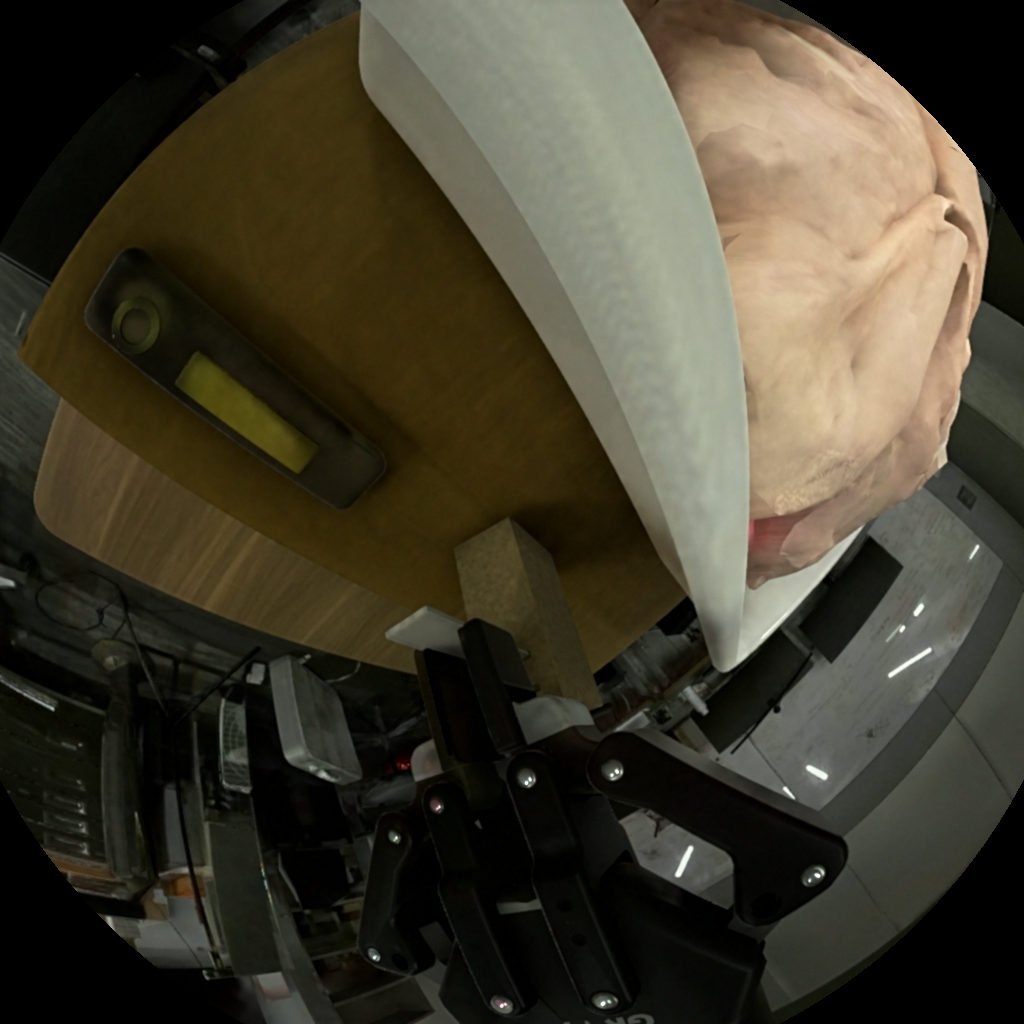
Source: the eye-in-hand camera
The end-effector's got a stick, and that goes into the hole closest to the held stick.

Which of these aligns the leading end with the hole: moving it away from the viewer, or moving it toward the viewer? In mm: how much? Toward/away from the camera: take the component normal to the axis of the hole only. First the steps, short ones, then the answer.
Leading end at [515, 660], hole at [511, 661]
Gap along the axis ≈ 2.3 mm
Pushed straight in, it lands at [518, 662]
Its miss has a component of 6.6 px toward the viewer
Scale that way ≈ 2.35 px/mm
Offset = 6.6 / 2.35 = 2.8 mm
Final answer: 2.8 mm away

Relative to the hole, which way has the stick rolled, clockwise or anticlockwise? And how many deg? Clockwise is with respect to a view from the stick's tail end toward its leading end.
7° anticlockwise

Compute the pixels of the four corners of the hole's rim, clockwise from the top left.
[492, 665], [529, 649], [531, 658], [494, 673]

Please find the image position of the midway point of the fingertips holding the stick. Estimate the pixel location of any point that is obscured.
[462, 641]

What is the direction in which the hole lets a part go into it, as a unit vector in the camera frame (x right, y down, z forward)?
[0.50, 0.46, 0.73]

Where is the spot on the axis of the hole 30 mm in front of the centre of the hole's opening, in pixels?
[462, 645]

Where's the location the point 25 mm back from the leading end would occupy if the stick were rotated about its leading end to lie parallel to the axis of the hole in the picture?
[475, 647]
